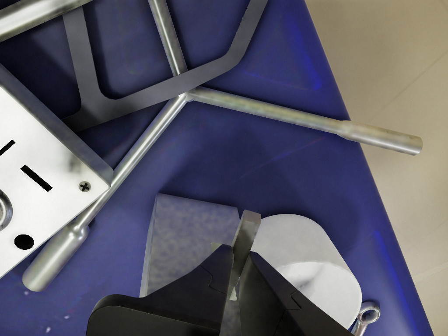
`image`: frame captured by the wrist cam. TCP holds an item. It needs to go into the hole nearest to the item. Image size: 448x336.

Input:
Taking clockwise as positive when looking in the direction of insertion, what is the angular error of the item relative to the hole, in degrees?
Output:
10.7°
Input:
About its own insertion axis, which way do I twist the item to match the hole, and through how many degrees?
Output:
Counterclockwise, through 10.7 degrees.
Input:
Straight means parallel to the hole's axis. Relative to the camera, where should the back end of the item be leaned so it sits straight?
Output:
Away from the camera
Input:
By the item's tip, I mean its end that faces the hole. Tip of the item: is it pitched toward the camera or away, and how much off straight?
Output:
Away, 3.9°
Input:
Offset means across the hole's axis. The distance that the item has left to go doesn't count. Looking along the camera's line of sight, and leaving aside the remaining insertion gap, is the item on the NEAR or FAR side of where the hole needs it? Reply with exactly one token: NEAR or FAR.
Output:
FAR
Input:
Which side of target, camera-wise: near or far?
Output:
Far.
